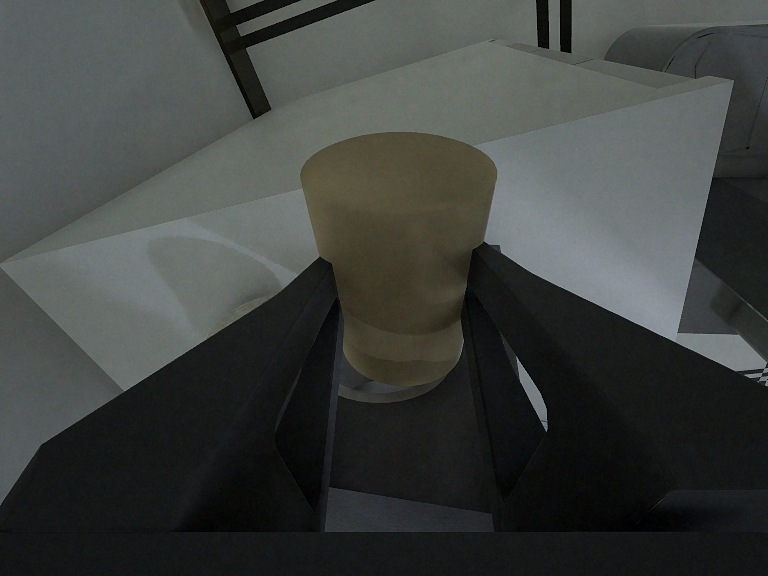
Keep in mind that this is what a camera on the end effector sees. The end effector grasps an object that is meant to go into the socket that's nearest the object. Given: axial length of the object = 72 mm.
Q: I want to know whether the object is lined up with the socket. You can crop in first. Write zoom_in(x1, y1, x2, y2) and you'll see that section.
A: zoom_in(230, 60, 630, 460)
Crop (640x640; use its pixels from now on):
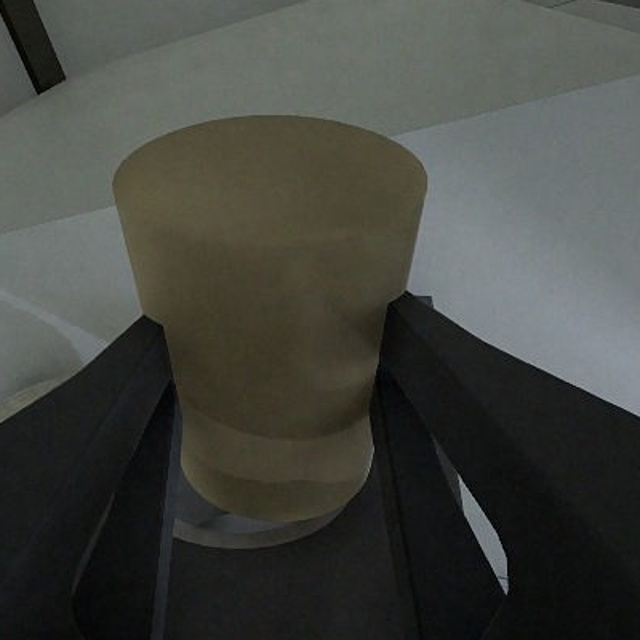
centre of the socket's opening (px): [239, 473]
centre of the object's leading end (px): [274, 455]
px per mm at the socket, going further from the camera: 3.0
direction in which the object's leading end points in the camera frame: [0.04, 0.67, 0.75]
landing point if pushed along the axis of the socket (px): [275, 485]
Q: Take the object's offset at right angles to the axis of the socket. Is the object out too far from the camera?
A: No
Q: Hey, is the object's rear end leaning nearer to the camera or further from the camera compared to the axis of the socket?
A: nearer
